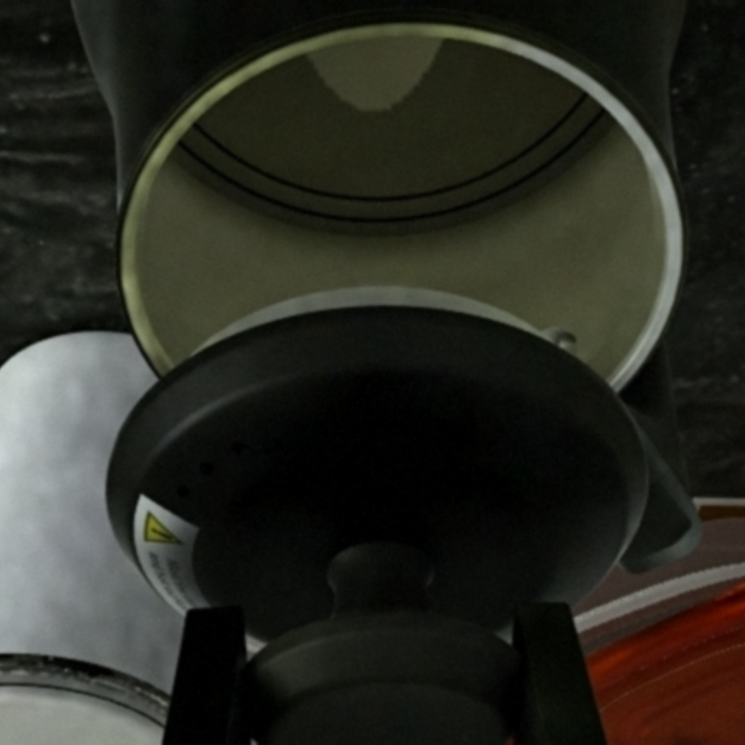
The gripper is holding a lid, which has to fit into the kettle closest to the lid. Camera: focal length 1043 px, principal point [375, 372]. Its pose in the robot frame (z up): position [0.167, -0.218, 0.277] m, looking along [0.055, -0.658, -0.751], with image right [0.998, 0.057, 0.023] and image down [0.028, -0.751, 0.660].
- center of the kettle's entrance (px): [401, 291]
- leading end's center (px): [375, 451]
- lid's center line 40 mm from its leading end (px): [384, 684]
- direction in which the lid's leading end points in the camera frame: [-0.03, -0.71, 0.71]
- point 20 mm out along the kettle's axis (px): [408, 385]
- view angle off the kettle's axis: 37 deg
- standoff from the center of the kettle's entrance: 4.2 mm
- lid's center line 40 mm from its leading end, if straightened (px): [383, 673]

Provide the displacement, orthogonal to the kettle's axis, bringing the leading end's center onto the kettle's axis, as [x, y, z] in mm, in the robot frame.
[2.2, 28.2, 0.0]

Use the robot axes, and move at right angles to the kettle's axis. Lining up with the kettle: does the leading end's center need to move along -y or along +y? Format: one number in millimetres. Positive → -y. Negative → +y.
-28.2

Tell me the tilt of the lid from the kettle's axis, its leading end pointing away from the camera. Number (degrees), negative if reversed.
-4

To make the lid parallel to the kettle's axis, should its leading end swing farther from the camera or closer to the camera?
farther

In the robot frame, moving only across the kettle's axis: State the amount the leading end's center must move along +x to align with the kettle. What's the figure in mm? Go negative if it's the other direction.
+2.2

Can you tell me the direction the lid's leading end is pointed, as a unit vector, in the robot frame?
[-0.01, 0.06, -1.00]

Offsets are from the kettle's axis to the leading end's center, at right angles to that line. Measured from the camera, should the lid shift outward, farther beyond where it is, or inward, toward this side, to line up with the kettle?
Inward
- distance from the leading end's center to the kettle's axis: 28.3 mm
